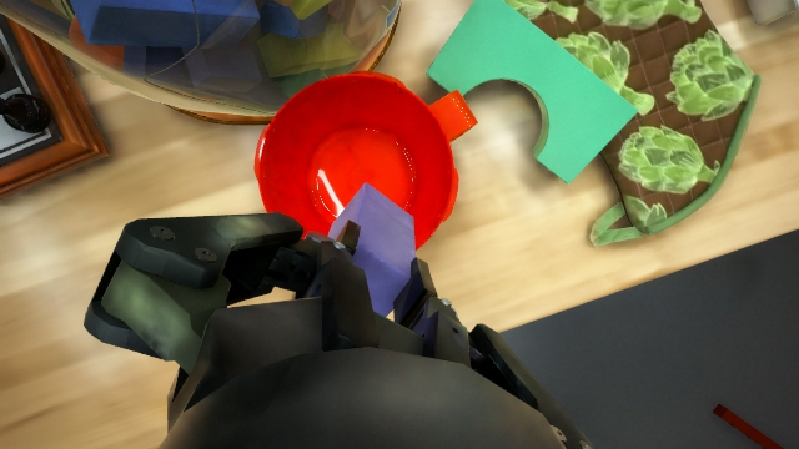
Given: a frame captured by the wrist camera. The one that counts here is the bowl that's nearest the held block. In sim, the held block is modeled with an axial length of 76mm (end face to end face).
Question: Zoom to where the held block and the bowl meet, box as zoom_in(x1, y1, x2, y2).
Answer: zoom_in(210, 0, 640, 430)
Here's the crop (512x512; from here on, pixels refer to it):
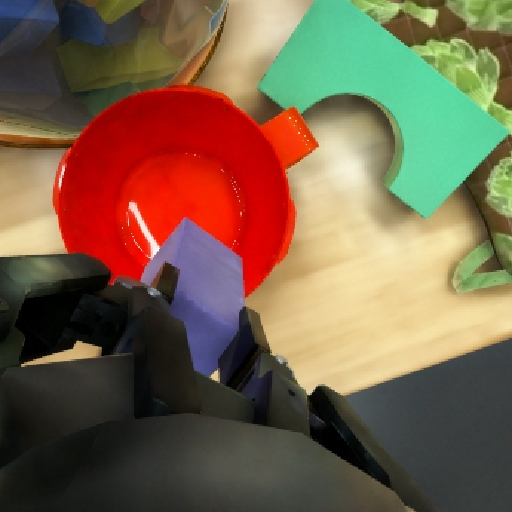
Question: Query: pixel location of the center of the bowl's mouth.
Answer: x=174, y=206
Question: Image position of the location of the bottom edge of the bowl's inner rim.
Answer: x=175, y=319
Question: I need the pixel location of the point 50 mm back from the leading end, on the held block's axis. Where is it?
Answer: x=184, y=310
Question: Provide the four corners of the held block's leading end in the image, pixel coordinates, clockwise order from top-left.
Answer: x=185, y=215, x=243, y=257, x=201, y=305, x=144, y=267
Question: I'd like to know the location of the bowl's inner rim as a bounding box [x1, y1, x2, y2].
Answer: [59, 90, 288, 318]
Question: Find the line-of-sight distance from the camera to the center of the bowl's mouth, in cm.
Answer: 28.4 cm
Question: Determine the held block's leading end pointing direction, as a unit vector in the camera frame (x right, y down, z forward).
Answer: [0.02, -0.42, 0.91]
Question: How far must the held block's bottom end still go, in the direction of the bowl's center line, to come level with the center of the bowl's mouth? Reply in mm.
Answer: Hard to tell from nearly end-on: roughly 14 to 43 mm. A side view would settle it.
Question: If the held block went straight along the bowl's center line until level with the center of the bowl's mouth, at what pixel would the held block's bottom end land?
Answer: x=195, y=260
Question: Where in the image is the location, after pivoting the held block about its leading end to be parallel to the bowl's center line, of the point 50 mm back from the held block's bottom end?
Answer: x=190, y=267
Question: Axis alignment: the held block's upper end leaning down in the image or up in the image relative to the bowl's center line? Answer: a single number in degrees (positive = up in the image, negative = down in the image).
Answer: -22.0
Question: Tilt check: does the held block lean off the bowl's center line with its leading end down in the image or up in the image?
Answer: up
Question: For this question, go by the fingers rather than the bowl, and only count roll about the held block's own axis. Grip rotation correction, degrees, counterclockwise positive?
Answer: +7.1°
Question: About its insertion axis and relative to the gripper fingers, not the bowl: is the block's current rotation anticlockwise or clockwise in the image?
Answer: clockwise
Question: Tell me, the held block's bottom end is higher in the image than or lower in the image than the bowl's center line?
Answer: lower
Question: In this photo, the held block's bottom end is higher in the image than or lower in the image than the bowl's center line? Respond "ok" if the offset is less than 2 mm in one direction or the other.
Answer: lower
